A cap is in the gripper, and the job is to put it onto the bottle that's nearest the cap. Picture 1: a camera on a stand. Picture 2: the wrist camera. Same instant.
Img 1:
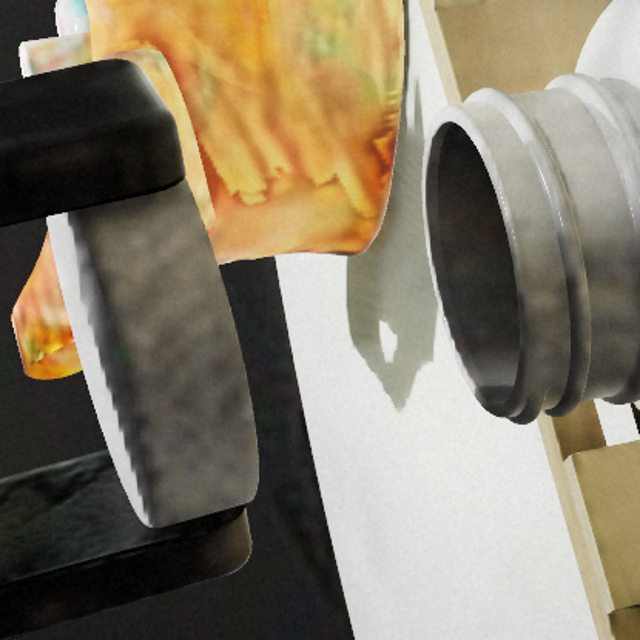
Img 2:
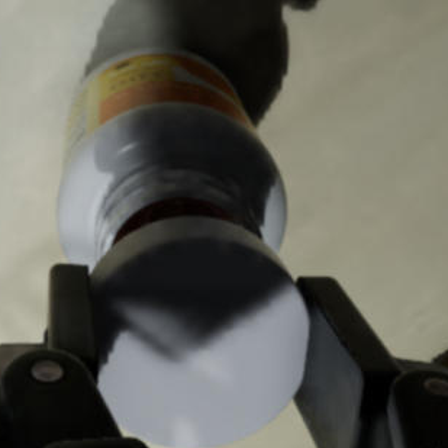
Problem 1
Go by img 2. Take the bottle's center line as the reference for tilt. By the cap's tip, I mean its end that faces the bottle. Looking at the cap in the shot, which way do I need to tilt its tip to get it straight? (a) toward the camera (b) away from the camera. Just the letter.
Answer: a
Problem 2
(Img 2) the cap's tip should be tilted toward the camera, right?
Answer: yes
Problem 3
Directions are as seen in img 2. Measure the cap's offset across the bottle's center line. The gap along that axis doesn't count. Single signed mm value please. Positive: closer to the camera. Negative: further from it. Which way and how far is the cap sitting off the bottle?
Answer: 4.1
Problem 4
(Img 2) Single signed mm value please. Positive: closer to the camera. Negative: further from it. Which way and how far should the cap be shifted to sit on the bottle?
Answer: -4.1
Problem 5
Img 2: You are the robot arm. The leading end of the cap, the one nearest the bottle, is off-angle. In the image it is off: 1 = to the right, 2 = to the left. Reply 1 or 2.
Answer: 2
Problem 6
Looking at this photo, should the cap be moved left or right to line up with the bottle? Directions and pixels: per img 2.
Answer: It should be moved right.
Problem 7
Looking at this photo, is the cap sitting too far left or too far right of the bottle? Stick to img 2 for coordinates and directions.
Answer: It's sitting too far left.
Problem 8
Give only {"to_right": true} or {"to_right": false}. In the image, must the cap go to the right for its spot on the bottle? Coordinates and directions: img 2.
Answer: {"to_right": true}
